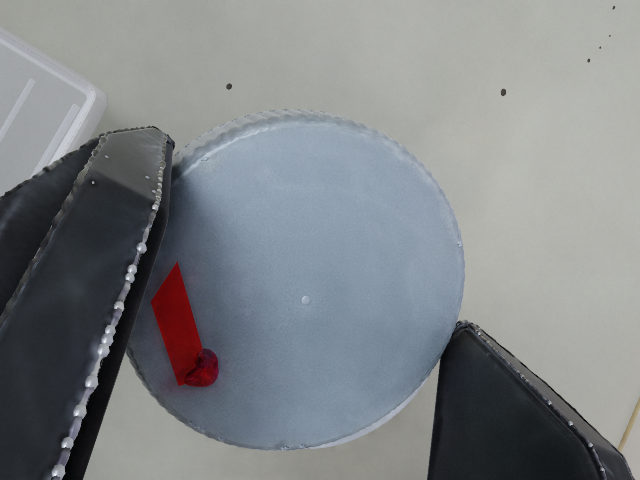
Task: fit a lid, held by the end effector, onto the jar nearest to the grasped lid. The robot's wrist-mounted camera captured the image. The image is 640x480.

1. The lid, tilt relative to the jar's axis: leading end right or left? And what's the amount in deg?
0°
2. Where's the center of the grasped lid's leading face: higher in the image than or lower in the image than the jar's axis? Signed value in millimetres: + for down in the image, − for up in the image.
-12.8
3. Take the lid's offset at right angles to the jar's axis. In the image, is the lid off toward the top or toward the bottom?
Top
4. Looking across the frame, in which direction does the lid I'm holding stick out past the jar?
To the left.
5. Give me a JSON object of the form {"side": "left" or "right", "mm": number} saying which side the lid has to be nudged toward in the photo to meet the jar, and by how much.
{"side": "right", "mm": 7.6}
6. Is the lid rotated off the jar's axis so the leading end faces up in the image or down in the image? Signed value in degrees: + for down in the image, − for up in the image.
0
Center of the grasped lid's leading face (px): (291, 277)
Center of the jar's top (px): (330, 337)
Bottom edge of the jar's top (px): (330, 450)
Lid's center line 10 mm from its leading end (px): (307, 301)
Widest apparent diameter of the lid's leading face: 334 px
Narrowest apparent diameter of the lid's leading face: 306 px
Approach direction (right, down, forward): [-0.26, -0.26, 0.93]
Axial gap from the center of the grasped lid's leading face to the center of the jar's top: 4.4 mm
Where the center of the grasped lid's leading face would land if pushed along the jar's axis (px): (285, 269)
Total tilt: 0°
